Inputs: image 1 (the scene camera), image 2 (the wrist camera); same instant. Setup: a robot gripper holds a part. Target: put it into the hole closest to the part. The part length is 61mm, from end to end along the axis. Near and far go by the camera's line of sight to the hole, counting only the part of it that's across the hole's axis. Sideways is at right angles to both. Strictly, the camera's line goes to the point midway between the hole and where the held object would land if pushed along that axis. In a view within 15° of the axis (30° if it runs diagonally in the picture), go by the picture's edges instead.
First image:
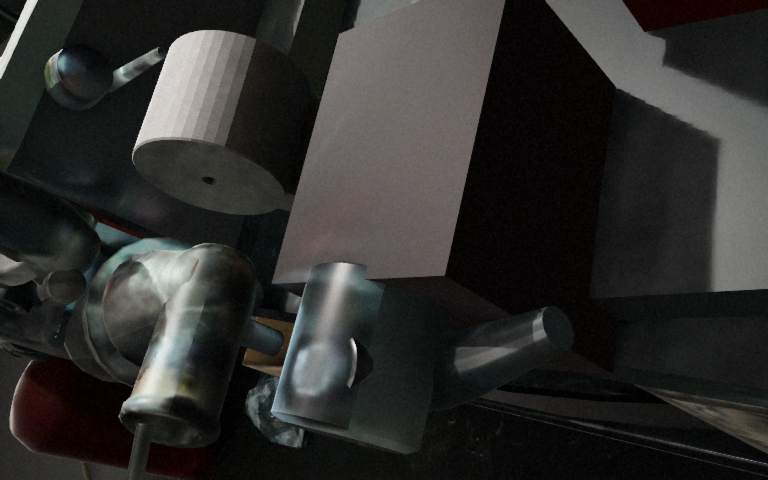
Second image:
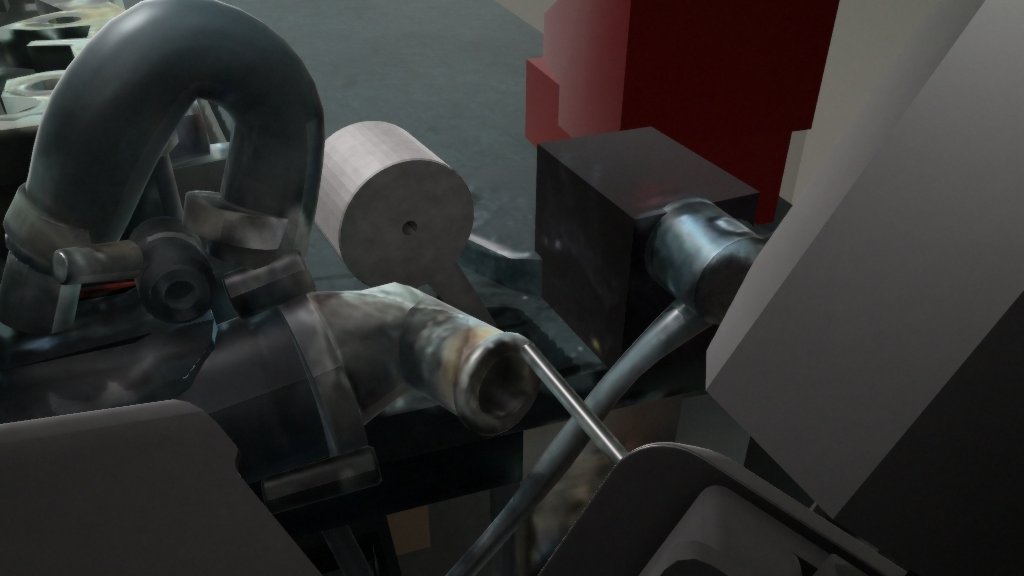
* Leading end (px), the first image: (145, 423)
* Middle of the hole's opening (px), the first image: (210, 180)
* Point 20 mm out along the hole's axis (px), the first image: (192, 241)
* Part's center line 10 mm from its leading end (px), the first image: (137, 464)
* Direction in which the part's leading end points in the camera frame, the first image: [0.08, -0.94, 0.33]
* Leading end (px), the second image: (526, 348)
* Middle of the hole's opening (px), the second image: (409, 228)
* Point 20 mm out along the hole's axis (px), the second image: (436, 255)
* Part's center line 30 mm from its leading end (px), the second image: (594, 428)
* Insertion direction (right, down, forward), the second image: [-0.49, -0.47, 0.74]
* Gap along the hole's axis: 71.7 mm
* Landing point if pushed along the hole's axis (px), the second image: (413, 231)
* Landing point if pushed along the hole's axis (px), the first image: (216, 182)
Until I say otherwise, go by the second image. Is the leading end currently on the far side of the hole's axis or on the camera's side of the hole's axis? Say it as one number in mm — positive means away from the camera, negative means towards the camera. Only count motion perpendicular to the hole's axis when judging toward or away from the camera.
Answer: +1.8
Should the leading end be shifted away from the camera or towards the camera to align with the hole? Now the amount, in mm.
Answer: Towards, 1.8 mm
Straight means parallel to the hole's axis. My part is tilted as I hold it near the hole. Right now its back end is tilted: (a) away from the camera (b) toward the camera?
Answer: a
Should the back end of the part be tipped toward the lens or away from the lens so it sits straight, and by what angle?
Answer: Toward the lens, 5°
